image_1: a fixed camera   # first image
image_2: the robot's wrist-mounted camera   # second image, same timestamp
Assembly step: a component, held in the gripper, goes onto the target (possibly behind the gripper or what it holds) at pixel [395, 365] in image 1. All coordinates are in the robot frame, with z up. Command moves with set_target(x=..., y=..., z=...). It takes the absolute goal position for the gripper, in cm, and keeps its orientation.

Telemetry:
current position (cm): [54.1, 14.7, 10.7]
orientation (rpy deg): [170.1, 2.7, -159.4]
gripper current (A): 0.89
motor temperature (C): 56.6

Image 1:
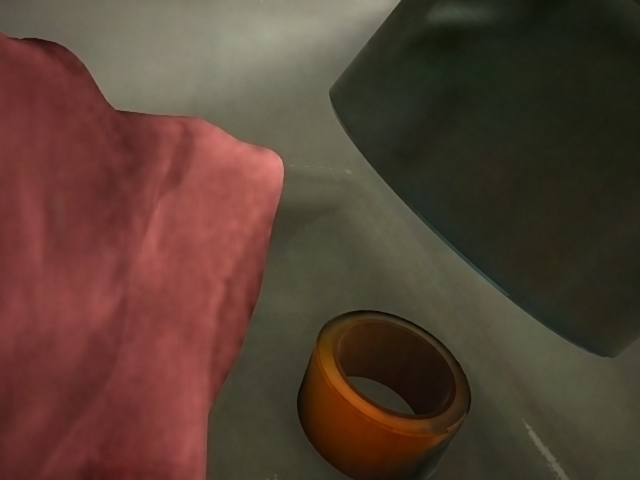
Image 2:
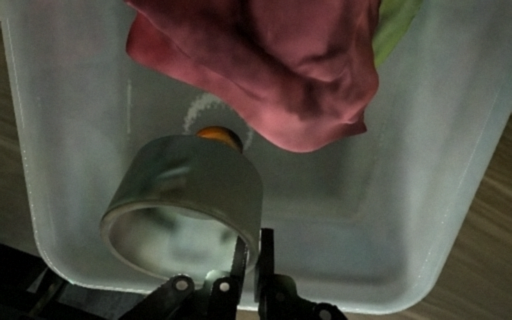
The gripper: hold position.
set_target(x=54.1, y=14.7, z=10.7)
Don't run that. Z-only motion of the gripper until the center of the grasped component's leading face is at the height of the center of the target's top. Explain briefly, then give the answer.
Now at [54.1, 14.7, 10.7]
Move by [0.0, 0.0, -5.4]
x: 54.1 + 0.0 = 54.1
y: 14.7 + 0.0 = 14.7
z: 10.7 - 5.4 = 5.3
Answer: set_target(x=54.1, y=14.7, z=5.3)
